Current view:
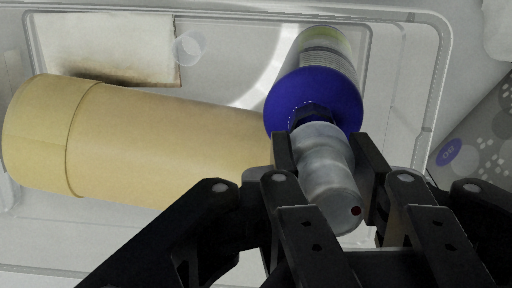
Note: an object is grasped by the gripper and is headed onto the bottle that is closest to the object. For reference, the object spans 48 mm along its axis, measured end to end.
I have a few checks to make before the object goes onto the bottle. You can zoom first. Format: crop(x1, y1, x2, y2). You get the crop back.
crop(210, 100, 380, 270)
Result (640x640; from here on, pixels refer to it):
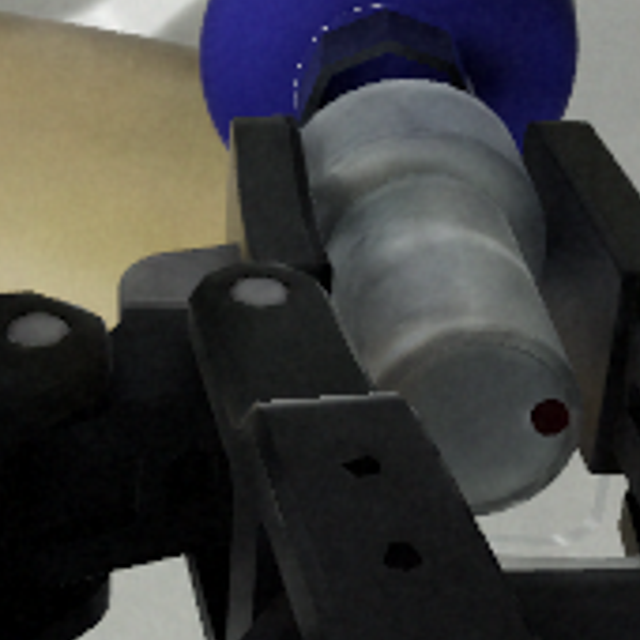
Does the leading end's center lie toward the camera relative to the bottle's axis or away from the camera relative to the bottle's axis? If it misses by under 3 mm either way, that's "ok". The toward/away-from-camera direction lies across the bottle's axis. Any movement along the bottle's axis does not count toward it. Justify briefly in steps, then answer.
Leading end at [398, 194], bottle at [388, 127]
Gap along the axis ≈ 19.4 mm
Pushed straight on, it lands at [391, 127]
Its miss has a component of 0.5 px away from the camera
Scale that way ≈ 7.45 px/mm
Offset = 0.5 / 7.45 = 0.1 mm
Final answer: ok
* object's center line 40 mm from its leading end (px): [475, 379]
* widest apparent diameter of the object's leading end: 251 px
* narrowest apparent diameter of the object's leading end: 222 px
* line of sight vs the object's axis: 26°
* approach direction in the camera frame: [0.09, -0.41, 0.91]
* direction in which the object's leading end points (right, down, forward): [-0.04, -0.39, 0.92]
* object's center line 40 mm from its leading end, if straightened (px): [418, 388]
